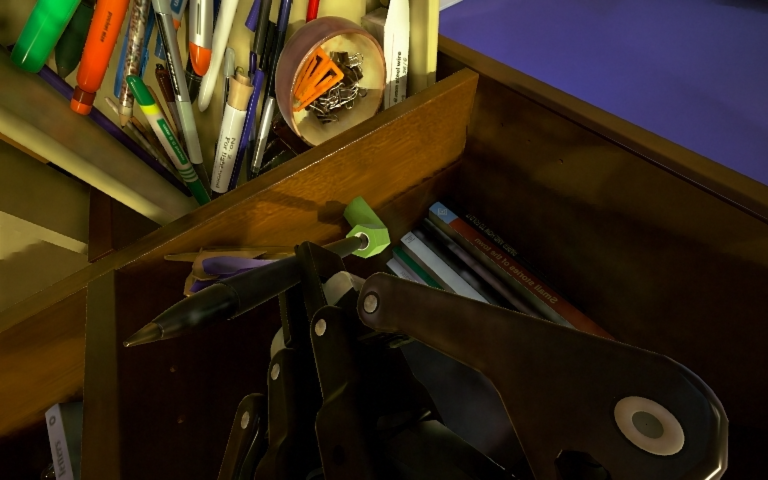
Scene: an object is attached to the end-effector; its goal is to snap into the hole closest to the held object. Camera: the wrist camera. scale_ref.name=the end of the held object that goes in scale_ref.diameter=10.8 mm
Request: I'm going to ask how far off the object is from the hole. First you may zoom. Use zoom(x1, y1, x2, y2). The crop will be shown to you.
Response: zoom(310, 210, 410, 310)
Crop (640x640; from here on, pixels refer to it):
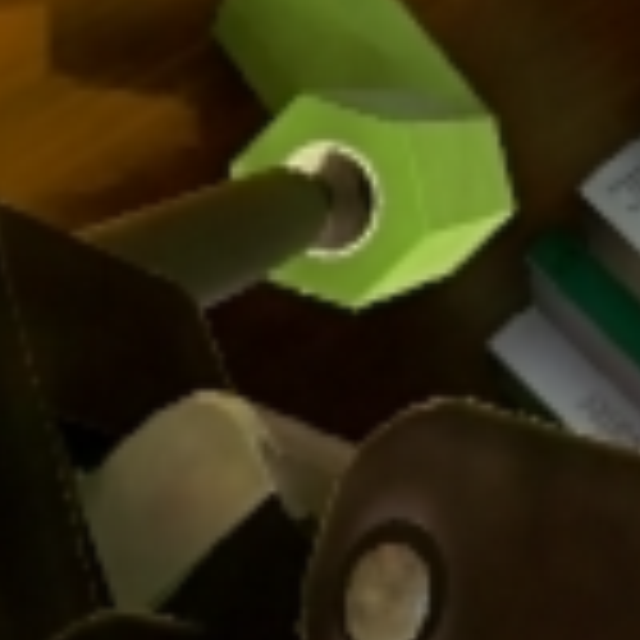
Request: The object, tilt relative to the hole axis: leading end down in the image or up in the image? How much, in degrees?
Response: 5° up
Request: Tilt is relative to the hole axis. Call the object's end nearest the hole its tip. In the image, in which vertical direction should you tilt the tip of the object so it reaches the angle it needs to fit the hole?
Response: Down
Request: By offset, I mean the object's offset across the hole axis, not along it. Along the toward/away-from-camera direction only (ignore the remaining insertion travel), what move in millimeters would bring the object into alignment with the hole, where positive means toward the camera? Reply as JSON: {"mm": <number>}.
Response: {"mm": -2}
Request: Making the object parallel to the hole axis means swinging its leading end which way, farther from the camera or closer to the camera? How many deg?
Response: 3° closer
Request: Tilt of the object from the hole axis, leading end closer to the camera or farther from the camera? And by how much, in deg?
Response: 3° farther
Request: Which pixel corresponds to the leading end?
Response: [312, 198]
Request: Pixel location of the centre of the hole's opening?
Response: [326, 200]
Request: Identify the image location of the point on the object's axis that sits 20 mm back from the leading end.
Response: [253, 224]
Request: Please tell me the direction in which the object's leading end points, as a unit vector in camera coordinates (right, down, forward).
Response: [0.21, -0.13, 0.97]
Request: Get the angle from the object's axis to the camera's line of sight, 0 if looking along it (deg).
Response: 20
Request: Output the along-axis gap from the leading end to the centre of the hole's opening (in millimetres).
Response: 8
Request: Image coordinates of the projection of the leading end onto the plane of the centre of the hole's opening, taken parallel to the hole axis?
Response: [337, 194]
